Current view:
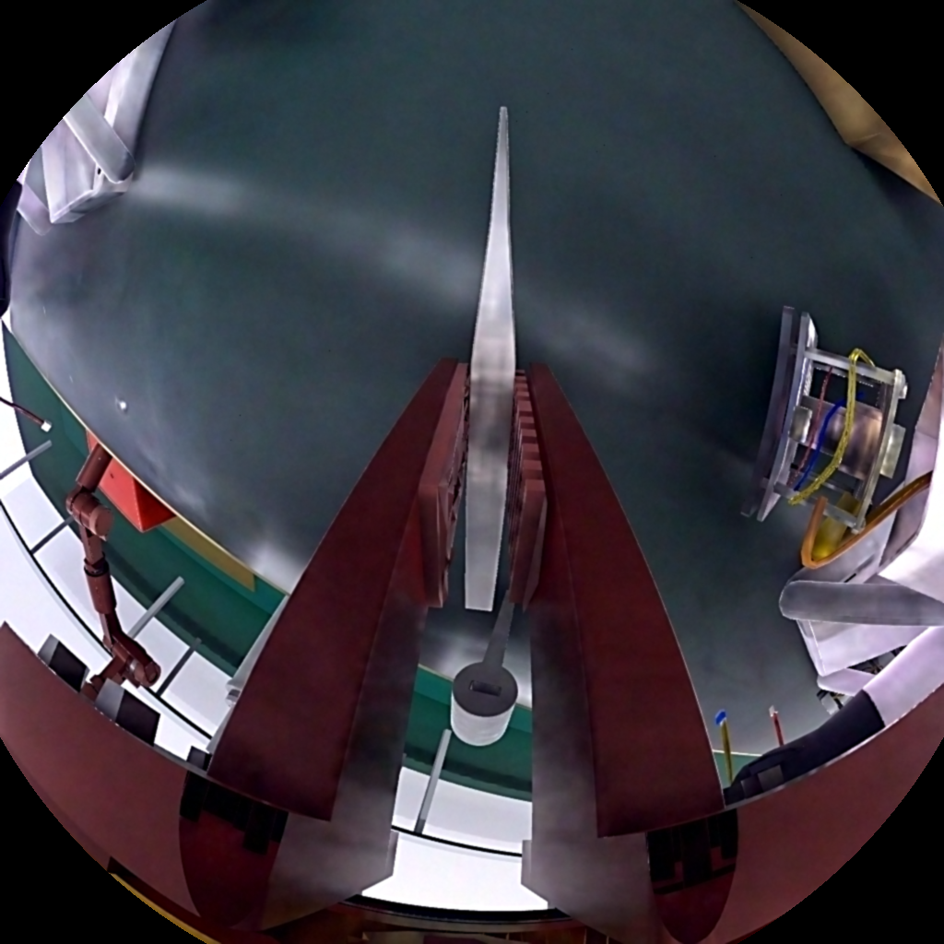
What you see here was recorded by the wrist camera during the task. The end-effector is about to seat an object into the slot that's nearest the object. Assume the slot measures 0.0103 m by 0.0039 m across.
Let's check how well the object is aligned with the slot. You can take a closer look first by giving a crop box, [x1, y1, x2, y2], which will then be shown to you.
[350, 520, 610, 780]
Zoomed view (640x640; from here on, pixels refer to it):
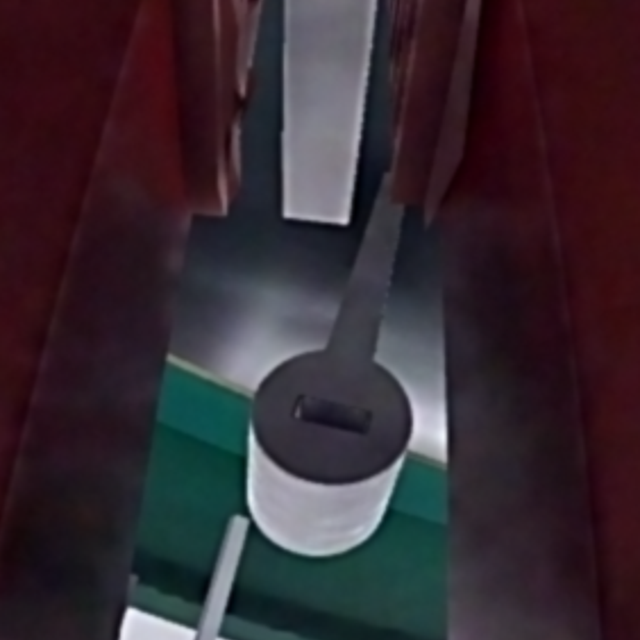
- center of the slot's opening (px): (332,414)
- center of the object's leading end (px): (316,214)
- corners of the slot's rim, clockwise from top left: (301,396), (369,411), (363,433), (294,417)
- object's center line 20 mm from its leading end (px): (324,112)
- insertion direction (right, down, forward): [-0.05, 0.87, 0.50]
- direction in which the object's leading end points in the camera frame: [-0.03, 0.83, 0.56]
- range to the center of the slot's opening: 14.2 cm
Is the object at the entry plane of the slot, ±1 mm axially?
no
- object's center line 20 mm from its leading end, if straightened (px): (327,102)
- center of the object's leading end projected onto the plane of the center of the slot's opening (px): (301,350)
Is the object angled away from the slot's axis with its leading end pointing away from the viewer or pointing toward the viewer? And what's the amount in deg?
away, 4°
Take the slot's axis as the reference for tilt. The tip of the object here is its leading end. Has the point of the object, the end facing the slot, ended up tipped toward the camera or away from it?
Away from it
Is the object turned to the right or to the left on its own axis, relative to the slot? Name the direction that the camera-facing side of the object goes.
right
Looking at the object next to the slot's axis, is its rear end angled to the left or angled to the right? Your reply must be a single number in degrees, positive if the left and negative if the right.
1
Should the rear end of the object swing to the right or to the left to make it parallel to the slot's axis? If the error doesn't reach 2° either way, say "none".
none
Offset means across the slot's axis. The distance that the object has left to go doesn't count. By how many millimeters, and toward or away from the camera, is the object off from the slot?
10.8 mm away from the camera.
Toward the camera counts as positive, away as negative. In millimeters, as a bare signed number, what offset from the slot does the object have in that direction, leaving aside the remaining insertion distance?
-10.8
